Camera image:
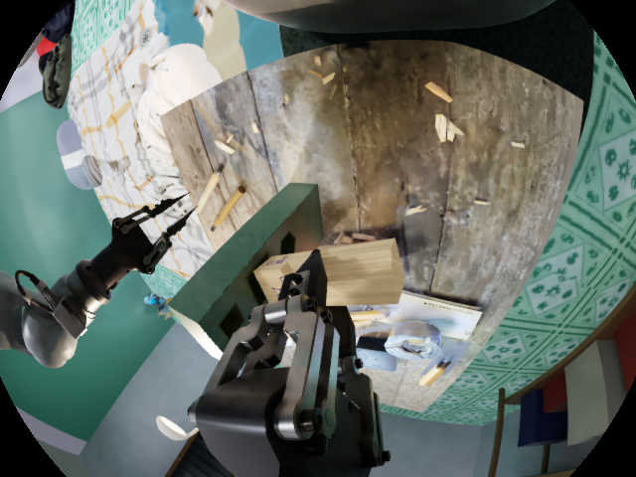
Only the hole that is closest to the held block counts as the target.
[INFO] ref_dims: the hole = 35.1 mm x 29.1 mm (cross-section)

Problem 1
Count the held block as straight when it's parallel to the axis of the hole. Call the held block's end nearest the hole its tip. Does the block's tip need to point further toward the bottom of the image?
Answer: No
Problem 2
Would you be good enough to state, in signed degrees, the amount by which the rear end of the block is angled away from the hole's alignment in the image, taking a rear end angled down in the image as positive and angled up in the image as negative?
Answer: -13°
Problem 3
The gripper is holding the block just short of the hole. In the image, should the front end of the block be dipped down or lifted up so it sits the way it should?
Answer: up
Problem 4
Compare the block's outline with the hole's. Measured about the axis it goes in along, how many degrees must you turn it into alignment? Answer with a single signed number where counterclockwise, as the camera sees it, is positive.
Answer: +12 degrees
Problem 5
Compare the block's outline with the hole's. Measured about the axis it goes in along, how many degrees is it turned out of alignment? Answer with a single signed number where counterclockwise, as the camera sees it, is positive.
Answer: -12 degrees
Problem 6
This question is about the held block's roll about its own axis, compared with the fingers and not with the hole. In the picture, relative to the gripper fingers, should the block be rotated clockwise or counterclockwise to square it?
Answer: It should be rotated counterclockwise.
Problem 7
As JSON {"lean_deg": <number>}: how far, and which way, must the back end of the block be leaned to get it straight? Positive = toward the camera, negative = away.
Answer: {"lean_deg": -17}
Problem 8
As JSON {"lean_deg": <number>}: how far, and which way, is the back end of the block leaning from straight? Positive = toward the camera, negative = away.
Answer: {"lean_deg": 17}
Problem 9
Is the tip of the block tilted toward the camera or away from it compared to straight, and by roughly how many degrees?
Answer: Away from the camera, 17°
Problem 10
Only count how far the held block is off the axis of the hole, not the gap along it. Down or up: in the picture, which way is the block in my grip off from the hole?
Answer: up
